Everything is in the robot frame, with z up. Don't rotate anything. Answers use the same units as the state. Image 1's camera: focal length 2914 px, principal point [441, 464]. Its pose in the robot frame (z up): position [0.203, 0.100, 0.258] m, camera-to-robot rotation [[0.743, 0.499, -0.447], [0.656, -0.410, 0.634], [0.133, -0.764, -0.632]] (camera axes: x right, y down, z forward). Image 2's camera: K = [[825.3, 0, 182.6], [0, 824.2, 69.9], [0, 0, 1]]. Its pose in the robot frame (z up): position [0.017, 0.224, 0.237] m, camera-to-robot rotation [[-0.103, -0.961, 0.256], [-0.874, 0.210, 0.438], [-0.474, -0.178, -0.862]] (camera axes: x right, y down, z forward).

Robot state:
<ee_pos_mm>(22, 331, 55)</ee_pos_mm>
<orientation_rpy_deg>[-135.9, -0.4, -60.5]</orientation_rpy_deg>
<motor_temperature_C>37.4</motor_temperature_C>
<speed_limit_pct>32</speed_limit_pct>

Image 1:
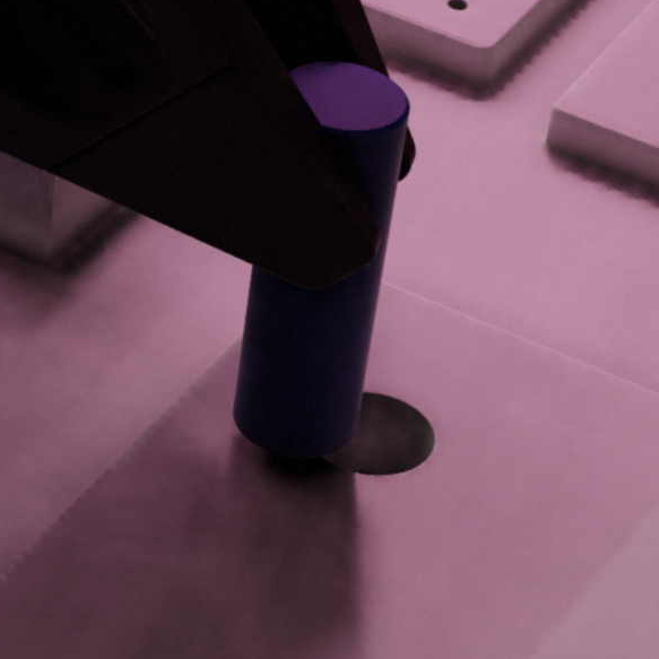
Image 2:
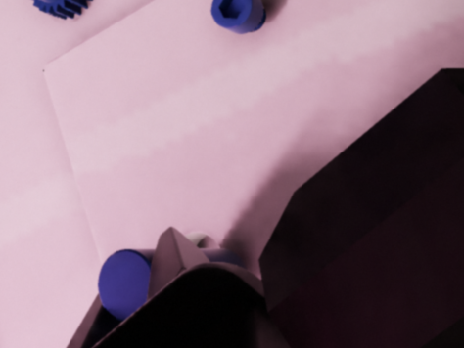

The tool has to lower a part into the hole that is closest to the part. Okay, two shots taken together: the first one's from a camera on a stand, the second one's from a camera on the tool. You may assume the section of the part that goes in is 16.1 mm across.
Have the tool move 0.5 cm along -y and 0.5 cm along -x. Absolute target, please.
(17, 326, 55)
